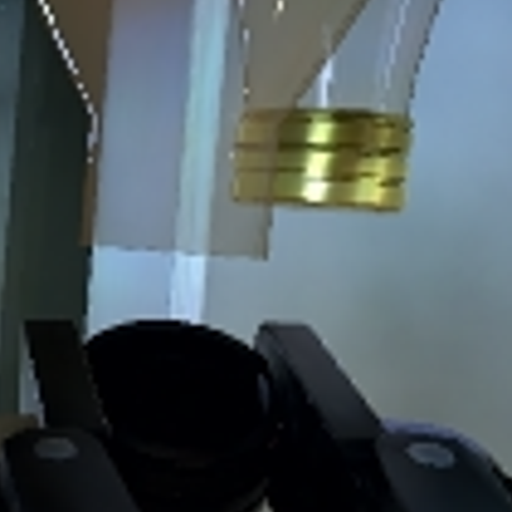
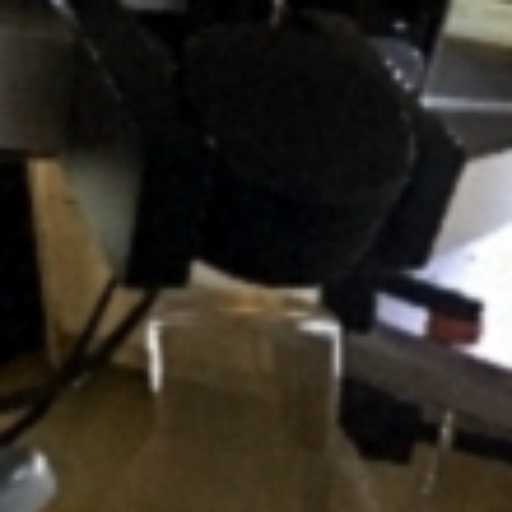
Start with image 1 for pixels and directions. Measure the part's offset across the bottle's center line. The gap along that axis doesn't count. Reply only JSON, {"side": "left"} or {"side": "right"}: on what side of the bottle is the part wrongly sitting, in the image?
{"side": "right"}

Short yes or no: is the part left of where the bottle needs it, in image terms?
No

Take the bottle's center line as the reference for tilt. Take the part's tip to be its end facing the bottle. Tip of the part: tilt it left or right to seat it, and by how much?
Left by 3°

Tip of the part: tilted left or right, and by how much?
Right by 3°

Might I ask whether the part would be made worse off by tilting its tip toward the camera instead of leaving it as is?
Yes

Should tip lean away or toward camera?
away
